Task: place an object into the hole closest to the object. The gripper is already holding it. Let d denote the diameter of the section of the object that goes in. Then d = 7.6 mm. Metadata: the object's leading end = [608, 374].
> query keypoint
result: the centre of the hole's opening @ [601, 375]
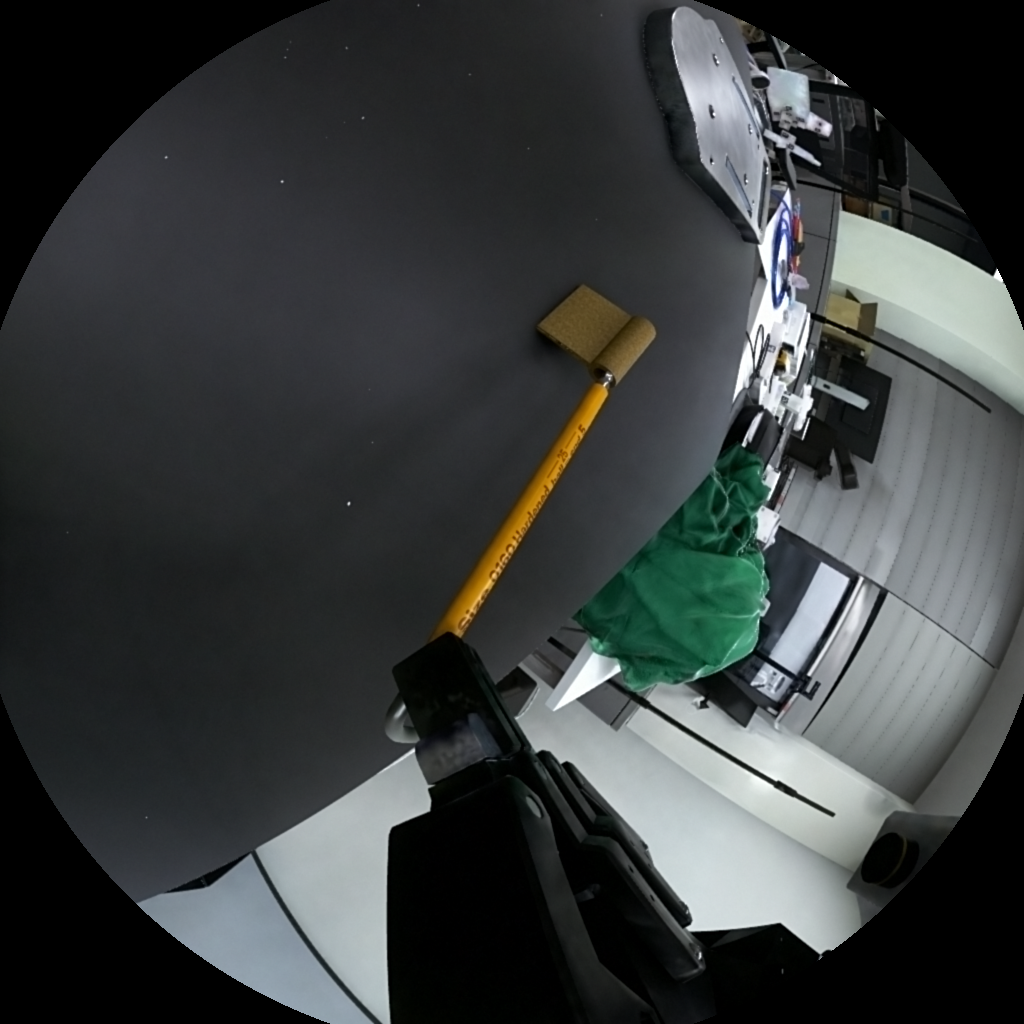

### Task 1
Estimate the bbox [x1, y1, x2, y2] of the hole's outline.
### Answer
[593, 368, 609, 383]

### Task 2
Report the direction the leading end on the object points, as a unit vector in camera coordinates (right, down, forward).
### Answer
[0.50, -0.79, 0.36]

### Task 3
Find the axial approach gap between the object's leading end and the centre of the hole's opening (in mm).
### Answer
3.0 mm

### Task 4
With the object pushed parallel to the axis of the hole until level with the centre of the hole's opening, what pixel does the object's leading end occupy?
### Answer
[612, 370]

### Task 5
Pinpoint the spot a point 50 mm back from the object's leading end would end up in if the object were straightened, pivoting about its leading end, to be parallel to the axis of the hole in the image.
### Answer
[538, 459]

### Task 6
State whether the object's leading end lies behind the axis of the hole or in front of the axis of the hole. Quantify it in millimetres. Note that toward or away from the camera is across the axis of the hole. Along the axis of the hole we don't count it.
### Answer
In front, 8.8 mm

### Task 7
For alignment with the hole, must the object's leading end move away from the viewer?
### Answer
Yes

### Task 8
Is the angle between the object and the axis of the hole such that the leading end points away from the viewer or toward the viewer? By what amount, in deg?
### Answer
Away, 13 degrees

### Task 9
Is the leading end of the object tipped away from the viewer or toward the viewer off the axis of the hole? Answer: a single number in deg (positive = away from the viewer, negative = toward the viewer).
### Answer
+13

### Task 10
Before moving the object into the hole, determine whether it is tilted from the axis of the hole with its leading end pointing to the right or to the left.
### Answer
Left

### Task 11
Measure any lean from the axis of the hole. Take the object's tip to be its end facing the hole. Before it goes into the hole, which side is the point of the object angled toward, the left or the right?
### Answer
It's angled toward the left.

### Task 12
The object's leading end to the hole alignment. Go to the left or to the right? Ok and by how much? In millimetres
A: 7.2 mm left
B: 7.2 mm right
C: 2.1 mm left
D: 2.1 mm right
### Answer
C

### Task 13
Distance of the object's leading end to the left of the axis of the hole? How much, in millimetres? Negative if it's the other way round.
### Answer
-2.1

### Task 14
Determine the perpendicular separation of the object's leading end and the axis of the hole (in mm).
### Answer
9.1 mm
